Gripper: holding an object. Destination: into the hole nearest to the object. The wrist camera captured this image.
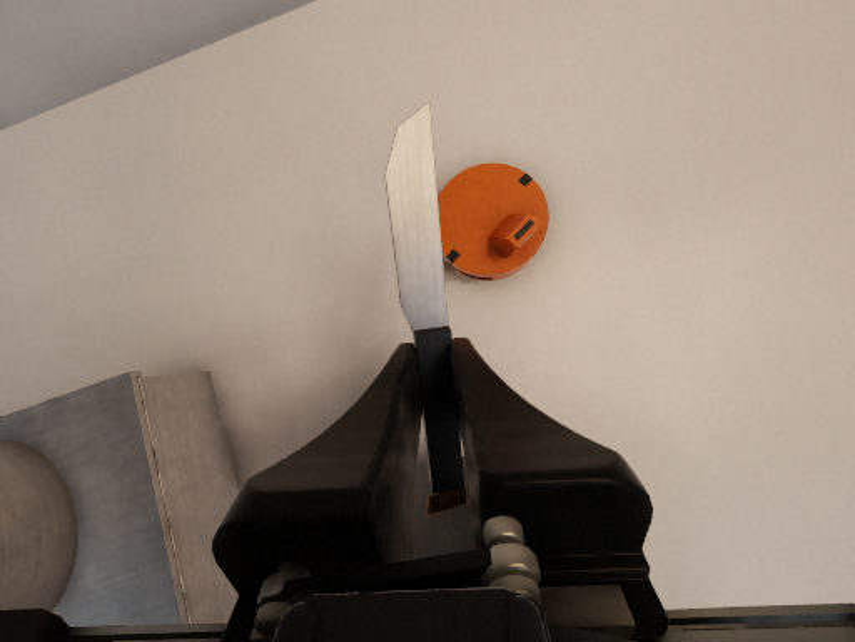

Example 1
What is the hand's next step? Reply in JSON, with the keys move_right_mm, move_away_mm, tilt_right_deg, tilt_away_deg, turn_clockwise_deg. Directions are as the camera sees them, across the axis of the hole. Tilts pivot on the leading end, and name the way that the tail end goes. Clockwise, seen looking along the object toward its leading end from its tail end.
{"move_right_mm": -2.0, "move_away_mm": 0.9, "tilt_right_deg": -13, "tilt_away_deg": 10, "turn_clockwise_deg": 11}

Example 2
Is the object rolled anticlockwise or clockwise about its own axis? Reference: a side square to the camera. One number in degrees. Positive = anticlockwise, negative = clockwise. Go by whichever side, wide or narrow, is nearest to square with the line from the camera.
+8
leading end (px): (446, 484)
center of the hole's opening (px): (447, 499)
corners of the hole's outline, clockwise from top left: (429, 496), (465, 485), (466, 503), (427, 514)
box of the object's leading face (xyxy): [429, 475, 464, 494]
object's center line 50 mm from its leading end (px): (434, 362)
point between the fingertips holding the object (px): (436, 360)
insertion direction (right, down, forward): [0.35, 0.93, 0.14]
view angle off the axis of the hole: 56°
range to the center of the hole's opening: 14.8 cm
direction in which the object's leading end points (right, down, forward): [0.10, 0.96, 0.27]
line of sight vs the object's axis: 49°
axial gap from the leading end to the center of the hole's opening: 6 mm
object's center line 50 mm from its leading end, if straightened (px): (399, 364)
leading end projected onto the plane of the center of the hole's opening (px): (452, 499)
